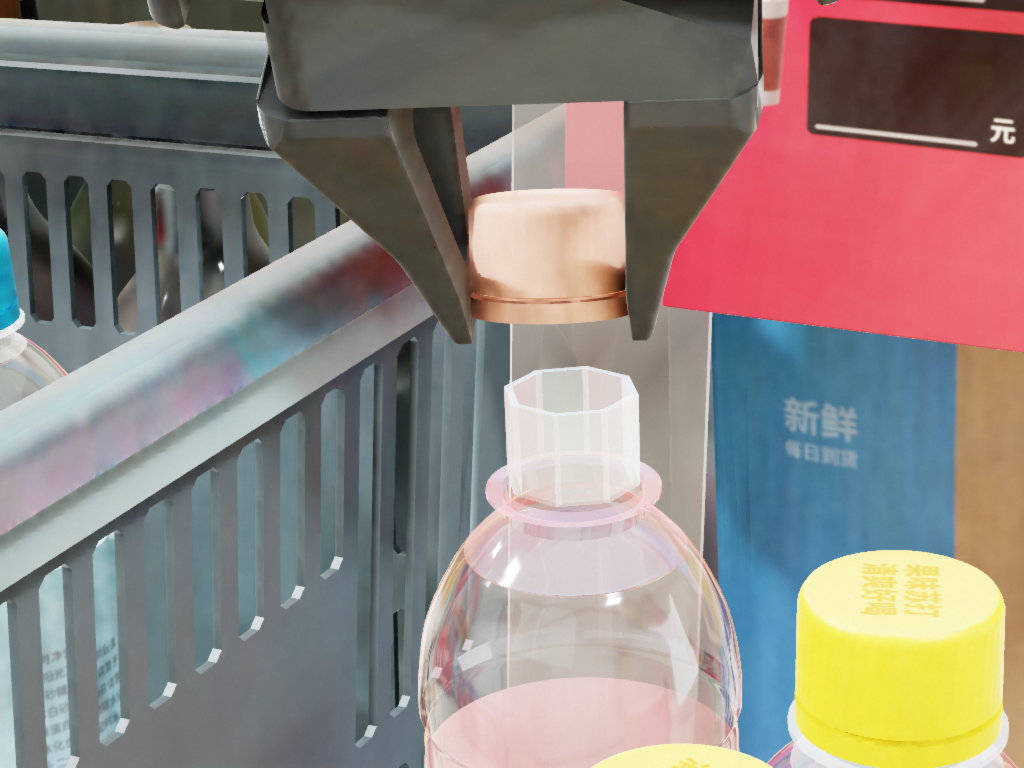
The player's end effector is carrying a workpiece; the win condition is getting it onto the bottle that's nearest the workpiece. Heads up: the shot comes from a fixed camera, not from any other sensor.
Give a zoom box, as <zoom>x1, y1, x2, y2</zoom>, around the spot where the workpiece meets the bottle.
<zoom>380, 110, 720, 450</zoom>
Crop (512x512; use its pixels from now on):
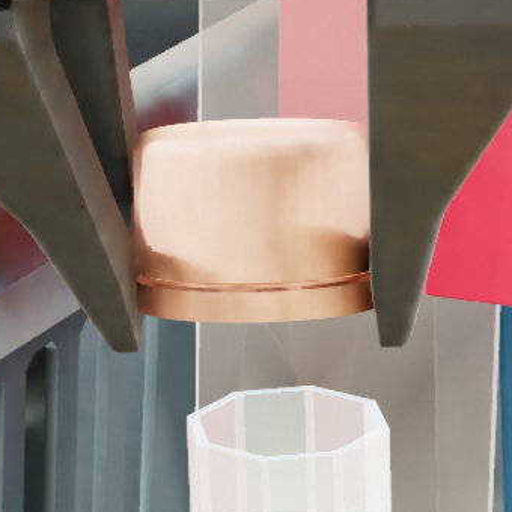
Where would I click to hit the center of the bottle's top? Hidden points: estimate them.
(287, 422)
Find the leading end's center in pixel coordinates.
(260, 303)
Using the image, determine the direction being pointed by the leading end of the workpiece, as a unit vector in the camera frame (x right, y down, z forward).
[0.03, 0.98, 0.18]
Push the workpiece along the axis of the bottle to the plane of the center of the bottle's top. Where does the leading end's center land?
(263, 402)
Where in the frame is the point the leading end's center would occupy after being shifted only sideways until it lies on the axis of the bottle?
(284, 322)
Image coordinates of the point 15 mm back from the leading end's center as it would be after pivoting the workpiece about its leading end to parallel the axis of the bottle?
(256, 181)
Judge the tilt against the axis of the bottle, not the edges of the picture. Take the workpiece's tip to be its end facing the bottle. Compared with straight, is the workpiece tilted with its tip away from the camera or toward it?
It's tilted with its tip toward the camera.
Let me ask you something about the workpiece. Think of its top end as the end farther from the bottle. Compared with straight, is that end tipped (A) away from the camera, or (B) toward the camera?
A
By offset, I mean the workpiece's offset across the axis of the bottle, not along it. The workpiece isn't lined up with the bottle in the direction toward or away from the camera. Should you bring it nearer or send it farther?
Nearer
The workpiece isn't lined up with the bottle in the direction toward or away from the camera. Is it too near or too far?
Too far
